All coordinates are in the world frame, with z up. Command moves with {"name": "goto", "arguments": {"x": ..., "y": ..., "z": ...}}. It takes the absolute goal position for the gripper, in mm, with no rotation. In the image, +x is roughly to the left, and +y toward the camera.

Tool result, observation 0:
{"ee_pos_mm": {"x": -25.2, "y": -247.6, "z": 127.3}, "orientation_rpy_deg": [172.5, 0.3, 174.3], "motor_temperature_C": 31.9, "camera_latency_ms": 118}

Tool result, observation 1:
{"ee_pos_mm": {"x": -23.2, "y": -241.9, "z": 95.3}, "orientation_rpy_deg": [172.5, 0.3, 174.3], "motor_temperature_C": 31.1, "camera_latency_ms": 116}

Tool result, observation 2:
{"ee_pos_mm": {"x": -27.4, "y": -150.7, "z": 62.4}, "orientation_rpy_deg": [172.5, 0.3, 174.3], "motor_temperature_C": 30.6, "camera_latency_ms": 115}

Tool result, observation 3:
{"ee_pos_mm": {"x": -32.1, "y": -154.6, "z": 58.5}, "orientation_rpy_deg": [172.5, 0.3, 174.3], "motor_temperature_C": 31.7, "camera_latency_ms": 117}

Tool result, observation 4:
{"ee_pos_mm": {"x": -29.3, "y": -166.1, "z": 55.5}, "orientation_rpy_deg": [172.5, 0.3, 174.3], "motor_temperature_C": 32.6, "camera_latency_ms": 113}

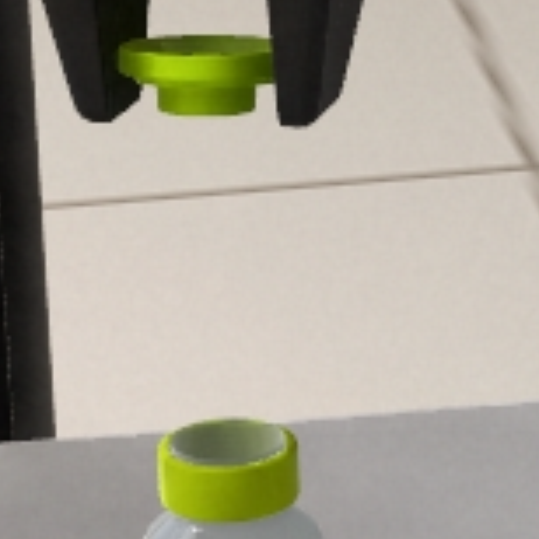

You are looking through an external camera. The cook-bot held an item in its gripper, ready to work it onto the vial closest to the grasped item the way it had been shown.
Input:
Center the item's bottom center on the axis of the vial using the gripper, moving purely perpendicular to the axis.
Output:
{"name": "goto", "arguments": {"x": -29.6, "y": -168.8, "z": 55.5}}
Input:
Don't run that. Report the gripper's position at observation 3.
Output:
{"x": -32.1, "y": -154.6, "z": 58.5}
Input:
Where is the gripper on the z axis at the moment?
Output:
55.5 mm
